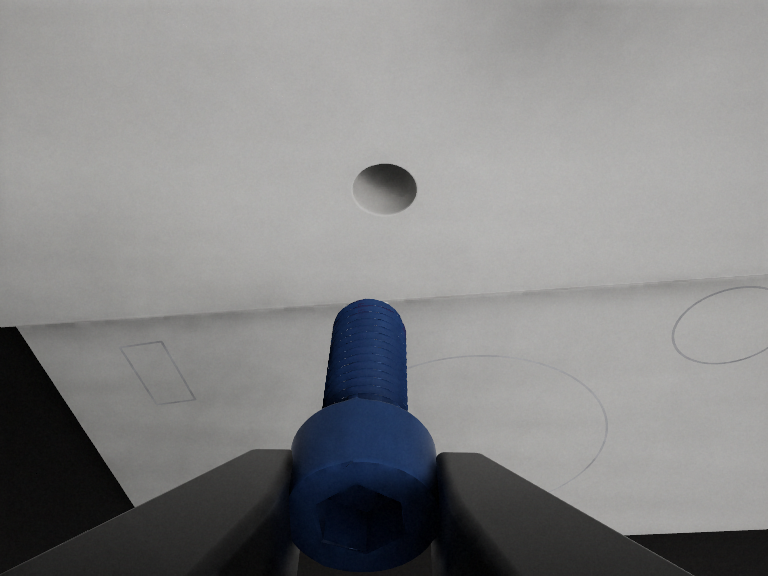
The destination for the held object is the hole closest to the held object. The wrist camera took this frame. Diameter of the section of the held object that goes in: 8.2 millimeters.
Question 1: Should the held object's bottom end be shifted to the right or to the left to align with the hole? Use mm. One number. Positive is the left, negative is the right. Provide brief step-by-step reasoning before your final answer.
Leading end at (369, 329), hole at (384, 190)
Gap along the axis ≈ 29.4 mm
Pushed straight in, it lands at (373, 174)
Its miss has a component of 11.5 px to the left
Scale that way ≈ 7.05 px/mm
Offset = 11.5 / 7.05 = 1.6 mm
Answer: -1.6

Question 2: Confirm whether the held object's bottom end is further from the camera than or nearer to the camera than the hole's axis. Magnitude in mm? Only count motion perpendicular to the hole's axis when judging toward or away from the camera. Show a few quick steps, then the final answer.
Leading end at (369, 329), hole at (384, 190)
Gap along the axis ≈ 29.4 mm
Pushed straight in, it lands at (373, 174)
Its miss has a component of 15.9 px nearer to the camera
Scale that way ≈ 5.71 px/mm
Offset = 15.9 / 5.71 = 2.8 mm
Answer: 2.8 mm nearer

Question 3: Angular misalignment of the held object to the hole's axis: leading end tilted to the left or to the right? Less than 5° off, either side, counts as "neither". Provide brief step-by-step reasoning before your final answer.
Leading end at (369, 329)
20 mm back along its center line: (365, 452)
If it were straight, that would be at (365, 487)
The difference has a component of 0.2 px to the left
At about 10.91 px/mm, that's 0.2 / 10.91 = 0.0 mm
Its rear end leans asin(0.0 / 20) = 0° that way
Answer: neither

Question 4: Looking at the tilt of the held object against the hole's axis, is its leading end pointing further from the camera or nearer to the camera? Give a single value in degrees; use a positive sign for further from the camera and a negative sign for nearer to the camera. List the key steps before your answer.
If it were straight, the held object would be seen about 48° from end-on
It's seen about 33° from end-on
Its rear end leans 48 - 33 = 15° nearer to the camera, so its leading end points further from the camera
Answer: 15

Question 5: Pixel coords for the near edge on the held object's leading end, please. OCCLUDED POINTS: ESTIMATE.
(369, 298)

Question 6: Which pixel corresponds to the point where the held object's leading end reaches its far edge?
(368, 359)

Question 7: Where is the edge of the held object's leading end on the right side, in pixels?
(406, 330)

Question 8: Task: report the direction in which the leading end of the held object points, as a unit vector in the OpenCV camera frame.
[0.00, -0.50, 0.86]
